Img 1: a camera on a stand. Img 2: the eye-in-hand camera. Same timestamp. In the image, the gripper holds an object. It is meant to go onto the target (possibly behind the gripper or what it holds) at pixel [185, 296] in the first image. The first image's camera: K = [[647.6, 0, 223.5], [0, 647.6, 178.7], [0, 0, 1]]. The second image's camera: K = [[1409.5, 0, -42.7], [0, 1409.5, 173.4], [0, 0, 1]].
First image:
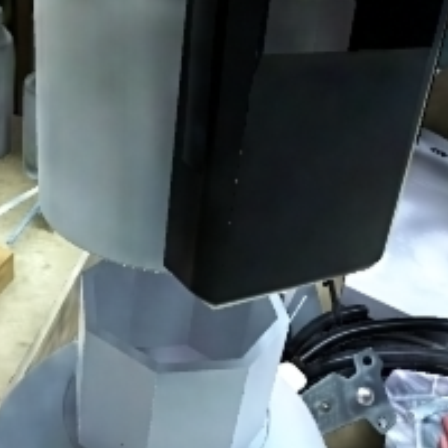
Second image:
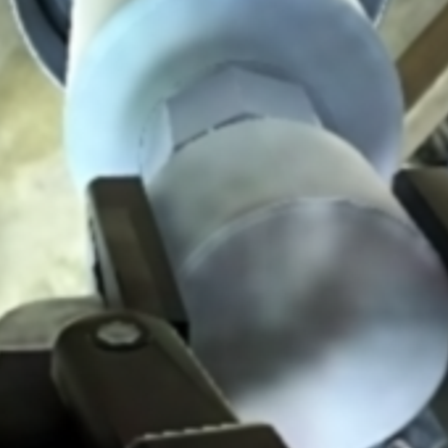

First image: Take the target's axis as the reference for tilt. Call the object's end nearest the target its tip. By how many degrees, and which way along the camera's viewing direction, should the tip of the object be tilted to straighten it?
5° away from the camera

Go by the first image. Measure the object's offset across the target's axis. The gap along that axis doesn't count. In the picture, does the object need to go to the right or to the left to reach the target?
It needs to go to the right.

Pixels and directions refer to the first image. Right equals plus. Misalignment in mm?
-1 mm

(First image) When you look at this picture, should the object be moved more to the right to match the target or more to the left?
right

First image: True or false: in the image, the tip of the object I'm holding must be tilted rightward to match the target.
False

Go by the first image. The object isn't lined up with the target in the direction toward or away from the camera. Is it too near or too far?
Too near

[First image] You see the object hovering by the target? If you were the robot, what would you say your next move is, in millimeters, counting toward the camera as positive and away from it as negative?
-1 mm
